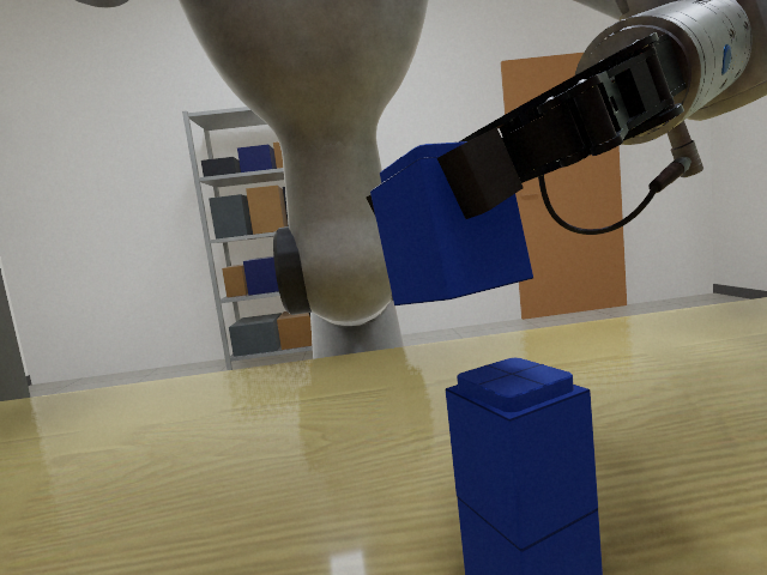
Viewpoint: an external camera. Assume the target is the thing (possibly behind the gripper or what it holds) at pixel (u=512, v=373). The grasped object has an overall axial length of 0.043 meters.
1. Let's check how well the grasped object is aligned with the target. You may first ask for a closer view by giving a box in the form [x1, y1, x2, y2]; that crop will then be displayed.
[260, 90, 680, 510]
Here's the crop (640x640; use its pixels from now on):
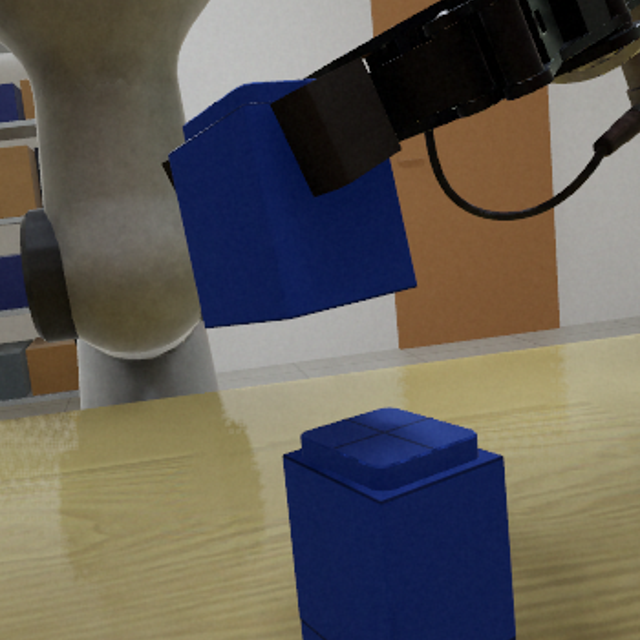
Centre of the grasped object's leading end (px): (306, 309)
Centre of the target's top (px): (384, 432)

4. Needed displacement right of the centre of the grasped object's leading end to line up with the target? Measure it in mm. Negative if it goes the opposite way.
13.3

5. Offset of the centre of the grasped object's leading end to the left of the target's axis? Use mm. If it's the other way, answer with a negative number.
13.3
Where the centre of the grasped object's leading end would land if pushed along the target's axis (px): (318, 434)

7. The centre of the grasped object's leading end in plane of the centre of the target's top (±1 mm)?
No
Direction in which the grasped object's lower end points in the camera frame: [0.21, 0.98, 0.01]

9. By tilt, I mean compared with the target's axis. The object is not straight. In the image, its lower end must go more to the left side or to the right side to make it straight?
left

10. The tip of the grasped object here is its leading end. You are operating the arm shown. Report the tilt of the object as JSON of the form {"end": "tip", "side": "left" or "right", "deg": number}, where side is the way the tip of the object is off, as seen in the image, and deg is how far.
{"end": "tip", "side": "right", "deg": 7}

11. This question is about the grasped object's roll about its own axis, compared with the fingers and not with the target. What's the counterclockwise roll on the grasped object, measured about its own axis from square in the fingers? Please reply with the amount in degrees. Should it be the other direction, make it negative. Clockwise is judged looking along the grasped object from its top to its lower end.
-6
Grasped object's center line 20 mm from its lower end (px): (285, 213)

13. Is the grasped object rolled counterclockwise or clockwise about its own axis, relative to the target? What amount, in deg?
3 deg counterclockwise

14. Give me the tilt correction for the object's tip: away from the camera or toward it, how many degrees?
Away from the camera, 6°
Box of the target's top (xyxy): [292, 403, 485, 468]
